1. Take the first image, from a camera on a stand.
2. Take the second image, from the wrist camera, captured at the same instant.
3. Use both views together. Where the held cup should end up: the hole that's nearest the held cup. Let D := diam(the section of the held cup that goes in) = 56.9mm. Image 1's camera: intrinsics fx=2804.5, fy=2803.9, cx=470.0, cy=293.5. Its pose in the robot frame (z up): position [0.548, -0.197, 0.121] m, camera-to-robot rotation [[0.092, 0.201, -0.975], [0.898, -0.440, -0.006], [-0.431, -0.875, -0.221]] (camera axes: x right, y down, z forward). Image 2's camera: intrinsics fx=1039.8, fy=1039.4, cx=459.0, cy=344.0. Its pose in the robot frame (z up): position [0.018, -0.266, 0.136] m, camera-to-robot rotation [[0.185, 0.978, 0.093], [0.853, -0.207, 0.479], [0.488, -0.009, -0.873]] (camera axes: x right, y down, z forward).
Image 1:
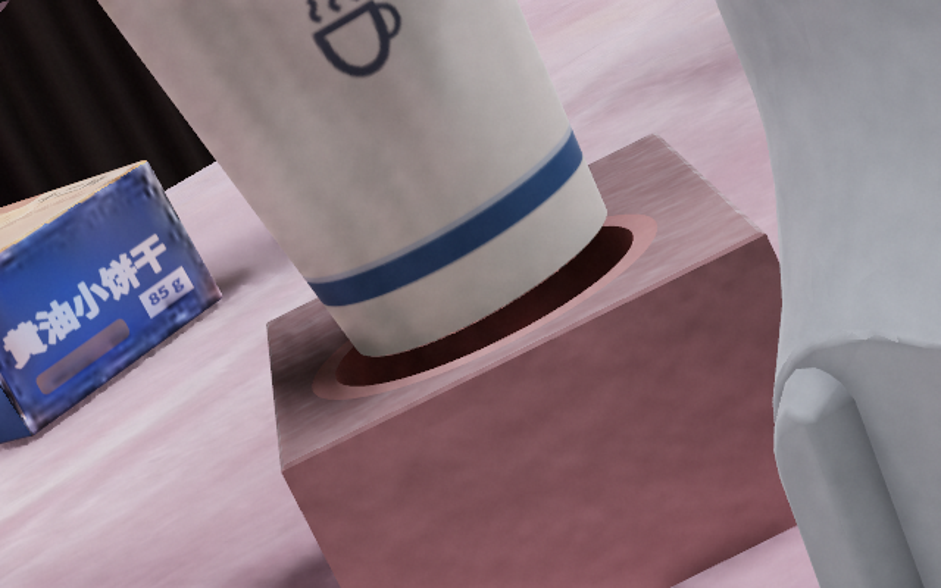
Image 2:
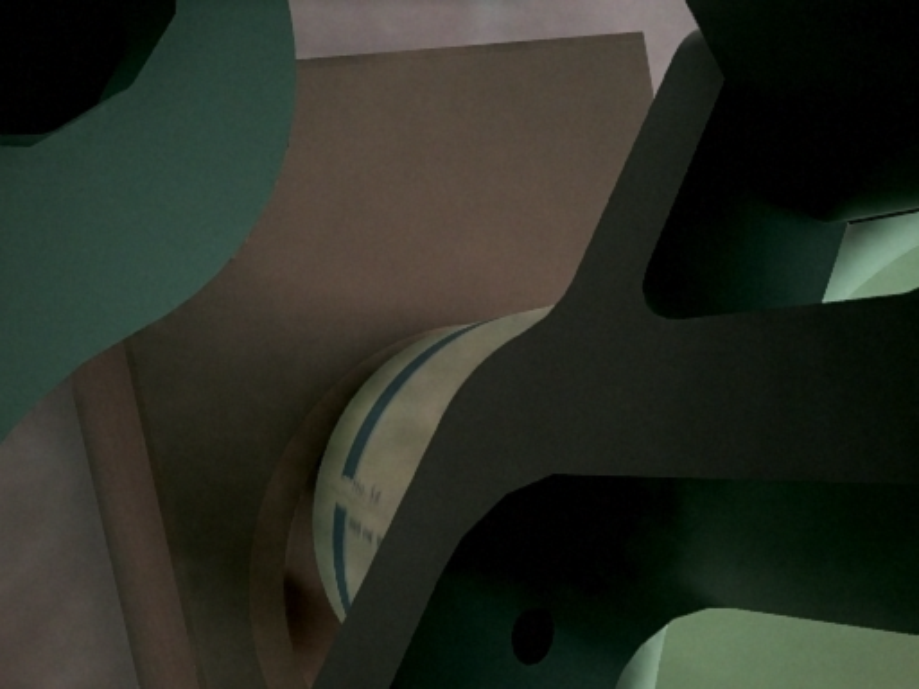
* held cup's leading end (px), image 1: [481, 279]
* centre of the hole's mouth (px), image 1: [483, 304]
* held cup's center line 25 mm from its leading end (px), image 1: [413, 161]
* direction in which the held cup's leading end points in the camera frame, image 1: [0.48, 0.84, 0.24]
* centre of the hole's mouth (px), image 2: [480, 562]
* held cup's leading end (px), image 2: [488, 506]
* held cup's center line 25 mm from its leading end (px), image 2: [585, 541]
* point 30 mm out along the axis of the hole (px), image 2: [609, 606]
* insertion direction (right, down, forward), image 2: [-0.49, 0.01, 0.87]
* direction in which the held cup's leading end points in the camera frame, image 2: [-0.44, -0.02, 0.90]
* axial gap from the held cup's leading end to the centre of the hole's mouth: 2.4 mm
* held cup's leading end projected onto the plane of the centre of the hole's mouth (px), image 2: [479, 504]
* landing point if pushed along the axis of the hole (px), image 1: [487, 291]

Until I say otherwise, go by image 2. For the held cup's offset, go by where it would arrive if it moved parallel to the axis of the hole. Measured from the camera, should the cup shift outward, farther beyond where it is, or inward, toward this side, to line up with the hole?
Outward

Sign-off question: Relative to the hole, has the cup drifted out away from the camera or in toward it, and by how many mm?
In toward the camera, 2.7 mm

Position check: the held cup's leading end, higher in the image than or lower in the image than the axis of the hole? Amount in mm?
higher, 7.7 mm

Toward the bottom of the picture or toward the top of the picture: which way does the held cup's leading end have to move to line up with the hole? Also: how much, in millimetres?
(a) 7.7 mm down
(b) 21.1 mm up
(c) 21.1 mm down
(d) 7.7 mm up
a

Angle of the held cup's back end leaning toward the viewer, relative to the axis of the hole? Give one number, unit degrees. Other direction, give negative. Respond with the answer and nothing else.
3

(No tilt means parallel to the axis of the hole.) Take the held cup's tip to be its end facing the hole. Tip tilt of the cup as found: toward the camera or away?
As found, the tip is tilted 3° away from the camera.

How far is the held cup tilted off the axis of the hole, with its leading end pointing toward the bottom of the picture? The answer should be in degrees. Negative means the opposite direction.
-3

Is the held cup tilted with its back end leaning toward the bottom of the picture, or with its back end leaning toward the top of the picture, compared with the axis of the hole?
down

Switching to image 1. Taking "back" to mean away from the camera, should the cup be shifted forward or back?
forward

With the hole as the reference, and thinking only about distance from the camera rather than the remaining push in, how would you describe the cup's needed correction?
Closer to the camera

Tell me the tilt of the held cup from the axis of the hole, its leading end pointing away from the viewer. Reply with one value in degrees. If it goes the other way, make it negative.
1

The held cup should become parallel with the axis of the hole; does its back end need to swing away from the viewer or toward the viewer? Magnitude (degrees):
away, 1°
